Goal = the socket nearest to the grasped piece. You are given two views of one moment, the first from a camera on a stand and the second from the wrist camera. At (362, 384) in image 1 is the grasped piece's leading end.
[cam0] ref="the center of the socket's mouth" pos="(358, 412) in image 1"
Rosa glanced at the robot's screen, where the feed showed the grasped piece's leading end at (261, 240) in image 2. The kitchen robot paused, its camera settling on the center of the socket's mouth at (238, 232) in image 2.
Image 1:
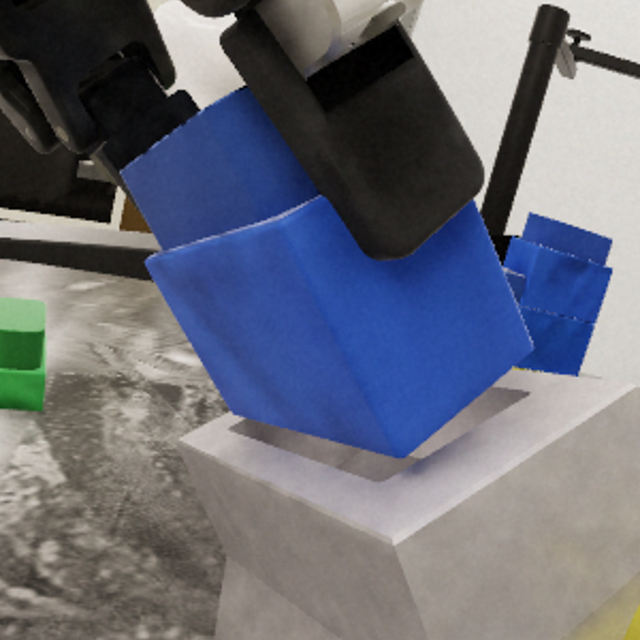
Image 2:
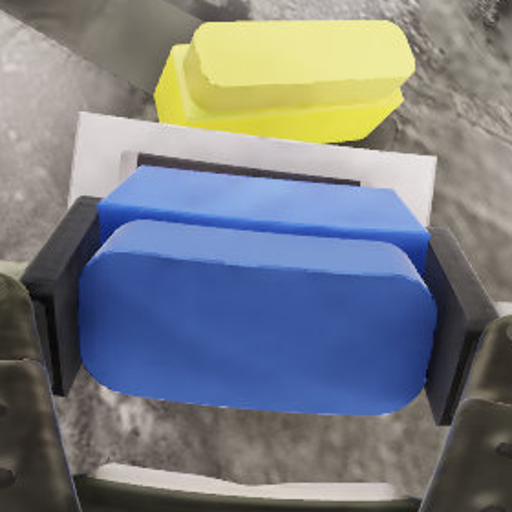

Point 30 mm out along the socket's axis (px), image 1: (307, 266)
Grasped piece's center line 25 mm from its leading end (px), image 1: (301, 265)
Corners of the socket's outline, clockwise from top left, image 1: (225, 429), (345, 367), (534, 392), (380, 484)
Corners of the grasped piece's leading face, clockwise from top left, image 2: (138, 164), (396, 188), (381, 306), (132, 284)
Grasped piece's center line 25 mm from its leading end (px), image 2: (259, 276)
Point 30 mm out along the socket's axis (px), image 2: (230, 251)
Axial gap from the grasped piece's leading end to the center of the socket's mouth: 7 mm
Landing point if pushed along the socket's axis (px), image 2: (262, 236)
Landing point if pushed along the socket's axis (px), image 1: (373, 416)
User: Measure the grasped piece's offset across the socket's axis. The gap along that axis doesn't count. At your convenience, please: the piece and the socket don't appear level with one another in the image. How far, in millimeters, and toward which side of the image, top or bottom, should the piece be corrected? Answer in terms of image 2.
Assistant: Toward the top, 1 mm
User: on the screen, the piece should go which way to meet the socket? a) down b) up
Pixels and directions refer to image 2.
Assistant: b
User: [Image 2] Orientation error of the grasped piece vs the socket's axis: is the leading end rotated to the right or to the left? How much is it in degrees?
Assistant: 0°
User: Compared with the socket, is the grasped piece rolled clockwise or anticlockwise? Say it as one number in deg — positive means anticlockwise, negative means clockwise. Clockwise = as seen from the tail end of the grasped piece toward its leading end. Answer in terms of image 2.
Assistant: 2
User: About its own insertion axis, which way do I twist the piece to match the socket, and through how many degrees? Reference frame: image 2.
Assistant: Clockwise, through 2 degrees.
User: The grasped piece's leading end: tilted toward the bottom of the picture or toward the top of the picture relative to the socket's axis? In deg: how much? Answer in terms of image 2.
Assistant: 9° up
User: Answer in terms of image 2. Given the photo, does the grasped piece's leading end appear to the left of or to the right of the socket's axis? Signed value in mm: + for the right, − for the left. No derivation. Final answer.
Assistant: 6
